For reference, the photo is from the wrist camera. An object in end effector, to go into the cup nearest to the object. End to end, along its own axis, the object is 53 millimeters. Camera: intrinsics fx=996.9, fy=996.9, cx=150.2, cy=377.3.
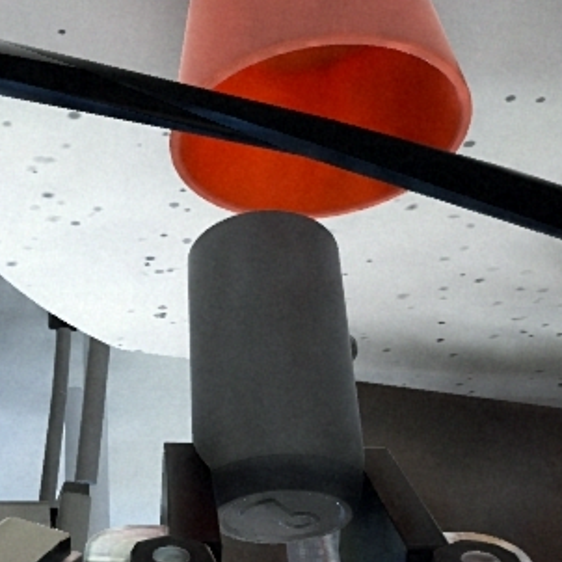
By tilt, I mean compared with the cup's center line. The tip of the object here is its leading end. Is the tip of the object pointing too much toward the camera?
No

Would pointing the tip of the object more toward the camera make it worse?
No

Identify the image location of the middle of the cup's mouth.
(318, 142)

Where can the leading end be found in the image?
(261, 251)

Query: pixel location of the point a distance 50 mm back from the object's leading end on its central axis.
(280, 499)

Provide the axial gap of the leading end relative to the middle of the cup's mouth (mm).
22 mm
